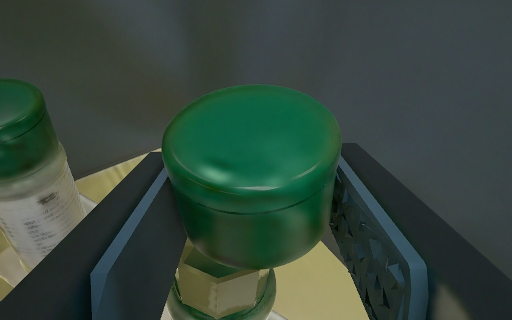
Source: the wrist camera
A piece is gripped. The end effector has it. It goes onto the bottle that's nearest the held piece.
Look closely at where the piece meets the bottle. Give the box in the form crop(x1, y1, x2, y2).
crop(100, 30, 380, 310)
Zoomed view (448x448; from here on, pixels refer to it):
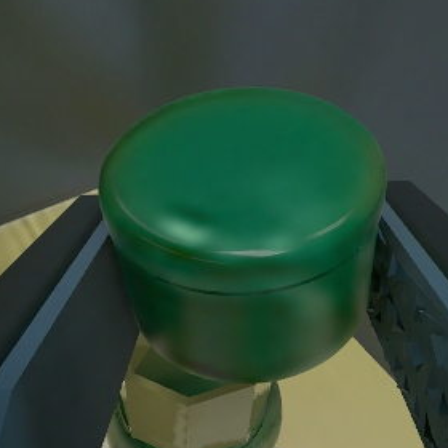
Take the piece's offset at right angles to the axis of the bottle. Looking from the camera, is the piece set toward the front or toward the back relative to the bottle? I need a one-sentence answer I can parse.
It is set toward the front.
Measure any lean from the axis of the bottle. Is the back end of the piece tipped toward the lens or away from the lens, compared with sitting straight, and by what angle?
Away from the lens, 2°
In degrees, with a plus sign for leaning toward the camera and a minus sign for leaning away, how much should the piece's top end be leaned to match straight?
+2°
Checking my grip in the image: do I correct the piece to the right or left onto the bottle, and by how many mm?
Left, 8.1 mm
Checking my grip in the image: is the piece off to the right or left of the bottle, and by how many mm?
Right, 8.1 mm
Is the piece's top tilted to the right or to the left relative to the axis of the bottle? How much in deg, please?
7° left
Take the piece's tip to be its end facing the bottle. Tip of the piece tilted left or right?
Right
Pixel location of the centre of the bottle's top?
(195, 327)
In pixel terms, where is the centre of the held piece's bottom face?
(249, 282)
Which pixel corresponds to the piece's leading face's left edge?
(133, 285)
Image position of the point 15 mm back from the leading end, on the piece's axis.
(244, 205)
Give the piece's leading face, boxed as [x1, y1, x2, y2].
[132, 205, 368, 386]
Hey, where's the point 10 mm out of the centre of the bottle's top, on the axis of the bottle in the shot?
(195, 290)
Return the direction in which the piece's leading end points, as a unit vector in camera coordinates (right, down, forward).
[0.05, 0.75, 0.66]
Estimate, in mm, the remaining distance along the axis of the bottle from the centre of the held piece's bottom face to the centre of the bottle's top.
17.1 mm
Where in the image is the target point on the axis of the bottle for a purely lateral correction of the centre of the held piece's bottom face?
(196, 260)
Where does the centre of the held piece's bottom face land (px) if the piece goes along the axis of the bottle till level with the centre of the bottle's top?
(242, 348)
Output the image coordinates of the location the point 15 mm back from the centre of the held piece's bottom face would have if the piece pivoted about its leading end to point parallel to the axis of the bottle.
(257, 208)
